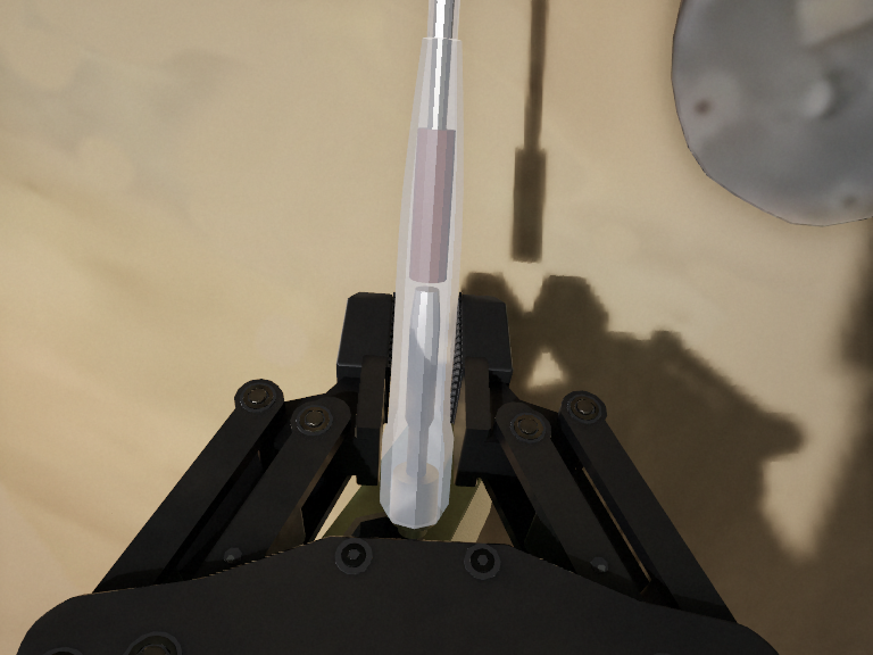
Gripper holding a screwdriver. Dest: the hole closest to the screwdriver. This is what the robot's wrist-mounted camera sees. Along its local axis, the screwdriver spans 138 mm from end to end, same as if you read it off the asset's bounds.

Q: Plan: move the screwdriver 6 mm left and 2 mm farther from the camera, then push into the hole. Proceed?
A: No. Swing the screwdriver's tail end 3° right and 8° closer to the camera, pivoting on its leading end. Then make that move, and slide it straight in.
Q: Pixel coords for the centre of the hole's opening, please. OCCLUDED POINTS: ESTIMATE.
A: (384, 541)
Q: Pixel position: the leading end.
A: (412, 532)
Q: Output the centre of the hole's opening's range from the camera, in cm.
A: 15.3 cm
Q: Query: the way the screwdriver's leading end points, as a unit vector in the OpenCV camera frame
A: [-0.06, 0.94, 0.32]
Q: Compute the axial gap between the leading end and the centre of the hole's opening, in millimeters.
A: 6 mm
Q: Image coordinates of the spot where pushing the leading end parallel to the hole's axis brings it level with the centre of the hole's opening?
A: (409, 552)
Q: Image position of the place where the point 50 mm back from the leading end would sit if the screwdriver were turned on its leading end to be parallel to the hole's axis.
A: (442, 314)
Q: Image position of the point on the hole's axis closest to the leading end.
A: (386, 521)
